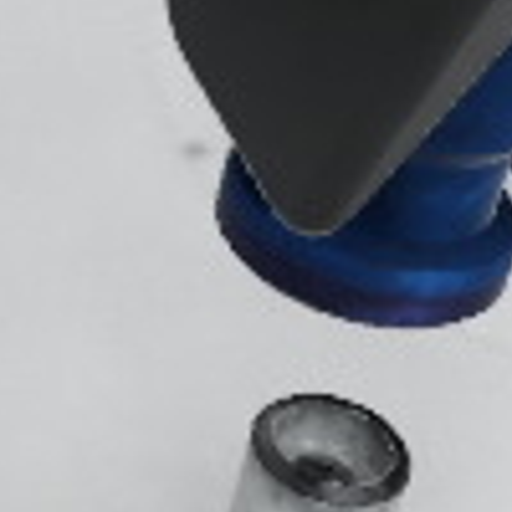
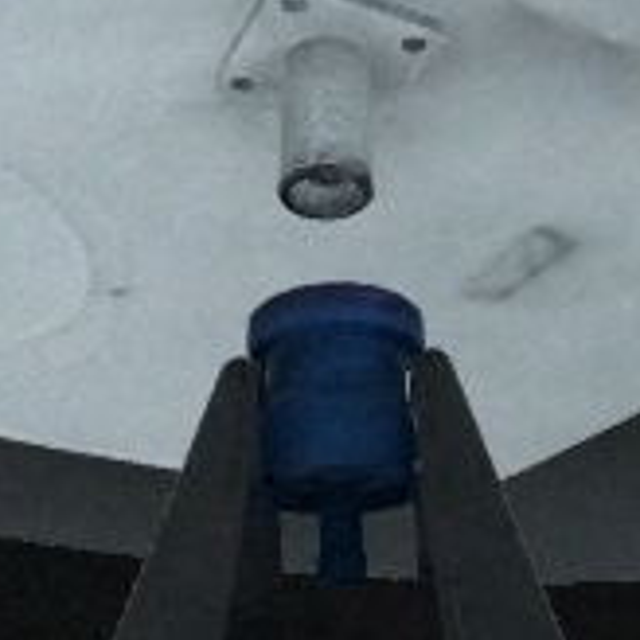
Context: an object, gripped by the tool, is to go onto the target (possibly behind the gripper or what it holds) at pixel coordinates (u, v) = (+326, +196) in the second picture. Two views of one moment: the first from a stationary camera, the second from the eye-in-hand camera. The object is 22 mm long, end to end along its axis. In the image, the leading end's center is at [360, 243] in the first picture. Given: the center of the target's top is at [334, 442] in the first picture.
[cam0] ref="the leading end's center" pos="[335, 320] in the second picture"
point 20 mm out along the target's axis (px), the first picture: [447, 97]
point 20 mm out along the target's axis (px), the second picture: [326, 414]
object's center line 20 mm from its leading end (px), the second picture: [341, 560]
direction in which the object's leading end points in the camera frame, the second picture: [-0.02, -0.81, 0.59]
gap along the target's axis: 11.1 mm
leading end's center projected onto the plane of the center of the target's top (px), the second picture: [334, 207]
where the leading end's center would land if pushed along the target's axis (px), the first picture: [302, 425]
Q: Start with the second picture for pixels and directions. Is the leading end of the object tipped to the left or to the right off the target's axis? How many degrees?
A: left, 1°
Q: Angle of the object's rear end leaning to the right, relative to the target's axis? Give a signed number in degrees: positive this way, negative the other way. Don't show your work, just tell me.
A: 1
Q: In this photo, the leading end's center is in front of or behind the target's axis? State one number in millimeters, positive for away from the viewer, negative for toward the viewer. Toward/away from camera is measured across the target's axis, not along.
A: 1.7
